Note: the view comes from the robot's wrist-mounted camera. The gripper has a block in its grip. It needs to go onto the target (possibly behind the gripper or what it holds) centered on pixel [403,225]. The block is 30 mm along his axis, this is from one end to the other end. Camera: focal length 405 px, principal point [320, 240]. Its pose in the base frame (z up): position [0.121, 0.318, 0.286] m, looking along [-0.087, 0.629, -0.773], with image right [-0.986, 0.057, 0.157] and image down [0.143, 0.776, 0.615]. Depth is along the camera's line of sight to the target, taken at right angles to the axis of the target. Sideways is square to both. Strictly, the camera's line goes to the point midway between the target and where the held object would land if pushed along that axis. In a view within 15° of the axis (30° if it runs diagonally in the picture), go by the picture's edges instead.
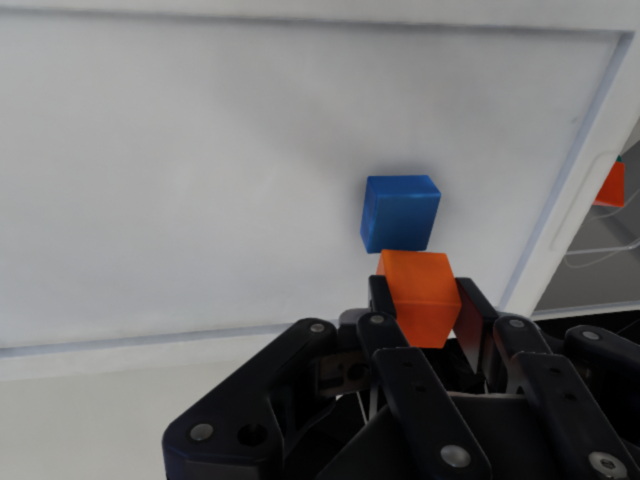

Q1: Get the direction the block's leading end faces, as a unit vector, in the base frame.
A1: [-0.17, -0.03, -0.99]
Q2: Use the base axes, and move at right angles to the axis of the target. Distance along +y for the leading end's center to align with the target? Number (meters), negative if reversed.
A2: -0.0195
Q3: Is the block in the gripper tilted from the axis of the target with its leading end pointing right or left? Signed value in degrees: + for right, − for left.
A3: +9
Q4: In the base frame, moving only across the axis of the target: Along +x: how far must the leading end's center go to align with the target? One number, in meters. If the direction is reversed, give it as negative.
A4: -0.0007
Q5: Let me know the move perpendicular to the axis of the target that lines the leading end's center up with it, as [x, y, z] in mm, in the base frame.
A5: [-0.7, -19.5, 0.0]
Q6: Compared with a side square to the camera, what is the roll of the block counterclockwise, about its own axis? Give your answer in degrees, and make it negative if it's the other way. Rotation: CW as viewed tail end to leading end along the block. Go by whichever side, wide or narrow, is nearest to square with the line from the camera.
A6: -21
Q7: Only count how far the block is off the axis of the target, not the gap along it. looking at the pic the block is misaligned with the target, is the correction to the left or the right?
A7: to the right
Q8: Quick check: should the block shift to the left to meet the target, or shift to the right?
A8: It should shift to the right.
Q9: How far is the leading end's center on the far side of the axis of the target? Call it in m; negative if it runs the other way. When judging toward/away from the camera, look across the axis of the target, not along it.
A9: +0.0176
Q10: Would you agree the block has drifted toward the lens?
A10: No
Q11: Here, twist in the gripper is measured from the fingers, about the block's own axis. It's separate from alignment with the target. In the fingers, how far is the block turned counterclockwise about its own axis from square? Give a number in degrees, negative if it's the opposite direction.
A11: -5
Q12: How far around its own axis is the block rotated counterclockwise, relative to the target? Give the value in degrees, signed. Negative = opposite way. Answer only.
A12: -1
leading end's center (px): [406, 273]
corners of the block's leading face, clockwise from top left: [381, 248], [446, 252], [429, 296], [370, 293]
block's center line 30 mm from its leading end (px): [418, 327]
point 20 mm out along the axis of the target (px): [419, 254]
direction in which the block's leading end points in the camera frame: [0.01, -0.66, 0.76]
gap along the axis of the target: 0.0111 m
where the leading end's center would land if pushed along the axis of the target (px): [399, 258]
